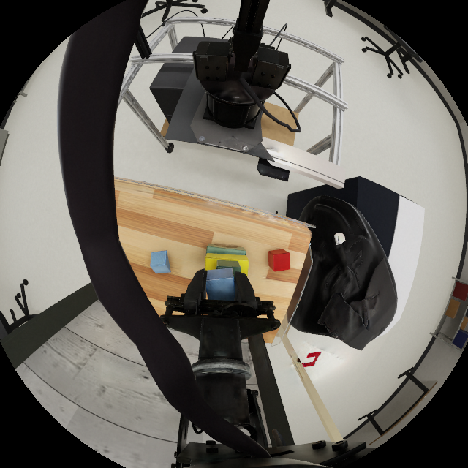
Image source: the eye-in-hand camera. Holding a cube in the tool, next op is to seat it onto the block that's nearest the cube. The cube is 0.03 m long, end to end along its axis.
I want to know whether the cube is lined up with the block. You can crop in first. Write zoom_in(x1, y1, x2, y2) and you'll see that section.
zoom_in(170, 230, 270, 330)
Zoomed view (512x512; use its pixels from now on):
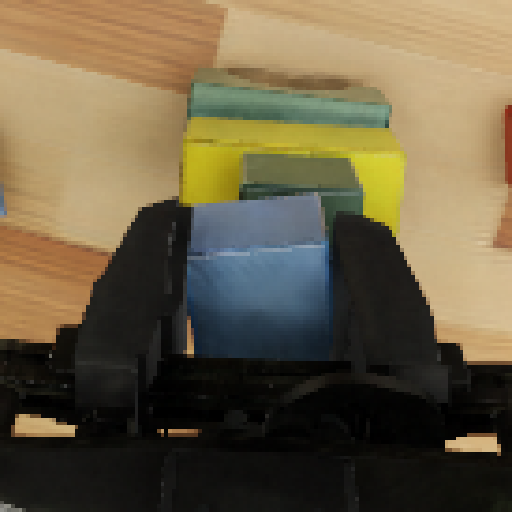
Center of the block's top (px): x=298, y=246
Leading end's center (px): x=260, y=256
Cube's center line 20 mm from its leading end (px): x=261, y=292
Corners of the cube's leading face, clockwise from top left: x=190, y=203, x=318, y=191, x=328, y=306, x=205, y=317
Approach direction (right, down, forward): [-0.08, -0.11, 0.99]
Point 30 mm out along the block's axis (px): x=305, y=298
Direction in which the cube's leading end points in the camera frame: [-0.08, -0.13, 0.99]
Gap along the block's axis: 5.8 mm
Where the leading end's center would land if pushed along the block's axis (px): x=260, y=247
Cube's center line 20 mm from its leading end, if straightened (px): x=261, y=291
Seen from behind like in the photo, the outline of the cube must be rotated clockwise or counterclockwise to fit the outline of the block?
clockwise
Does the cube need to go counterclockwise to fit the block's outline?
No
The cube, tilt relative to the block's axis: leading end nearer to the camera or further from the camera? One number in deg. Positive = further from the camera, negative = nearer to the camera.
-1
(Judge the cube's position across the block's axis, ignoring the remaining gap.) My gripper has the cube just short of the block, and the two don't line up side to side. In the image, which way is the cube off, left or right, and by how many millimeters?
Left, 9.0 mm
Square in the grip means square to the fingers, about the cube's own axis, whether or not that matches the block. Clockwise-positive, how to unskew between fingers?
+9°
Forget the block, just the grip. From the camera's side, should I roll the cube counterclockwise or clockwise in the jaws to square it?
clockwise
